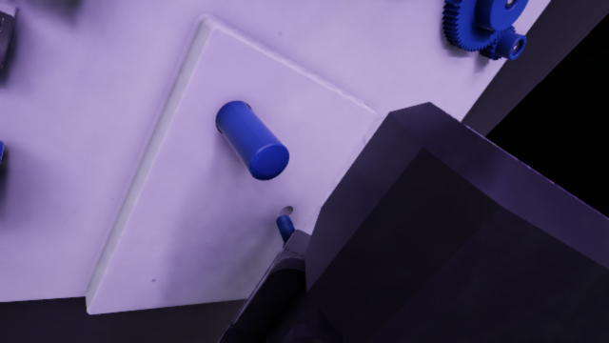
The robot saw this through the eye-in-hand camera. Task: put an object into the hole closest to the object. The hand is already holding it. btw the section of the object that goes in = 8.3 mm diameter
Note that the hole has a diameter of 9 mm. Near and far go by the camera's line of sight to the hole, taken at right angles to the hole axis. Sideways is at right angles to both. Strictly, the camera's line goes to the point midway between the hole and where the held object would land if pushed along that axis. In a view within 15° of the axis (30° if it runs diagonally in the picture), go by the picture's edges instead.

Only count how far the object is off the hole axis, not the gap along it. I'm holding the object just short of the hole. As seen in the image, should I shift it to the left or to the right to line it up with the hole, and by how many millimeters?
To the right, 4 mm
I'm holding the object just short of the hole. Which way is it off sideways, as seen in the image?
Left.
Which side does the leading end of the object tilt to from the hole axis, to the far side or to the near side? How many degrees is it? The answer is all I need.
Far side, 8°
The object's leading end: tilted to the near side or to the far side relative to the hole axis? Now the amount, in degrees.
Far side, 8°
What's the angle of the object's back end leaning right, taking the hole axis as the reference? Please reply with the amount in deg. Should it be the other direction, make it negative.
-8
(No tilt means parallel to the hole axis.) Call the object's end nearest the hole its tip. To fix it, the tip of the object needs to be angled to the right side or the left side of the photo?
It needs to be angled to the left side.
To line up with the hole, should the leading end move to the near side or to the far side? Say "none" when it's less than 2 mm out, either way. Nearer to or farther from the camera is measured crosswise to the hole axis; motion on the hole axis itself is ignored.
Far side
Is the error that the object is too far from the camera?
No
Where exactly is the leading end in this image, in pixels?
x=283, y=220
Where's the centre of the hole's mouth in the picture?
x=286, y=212
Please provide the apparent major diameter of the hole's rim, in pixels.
15 px
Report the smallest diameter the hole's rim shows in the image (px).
9 px
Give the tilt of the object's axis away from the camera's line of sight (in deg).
45°
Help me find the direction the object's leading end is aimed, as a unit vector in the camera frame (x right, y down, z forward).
[-0.34, -0.54, 0.77]
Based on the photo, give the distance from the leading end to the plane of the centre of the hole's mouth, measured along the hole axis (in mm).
7 mm
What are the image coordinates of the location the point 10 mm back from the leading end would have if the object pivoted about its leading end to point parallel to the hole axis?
x=291, y=231
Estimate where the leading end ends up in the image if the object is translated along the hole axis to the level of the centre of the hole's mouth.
x=277, y=212
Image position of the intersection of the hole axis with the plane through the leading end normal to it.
x=292, y=219
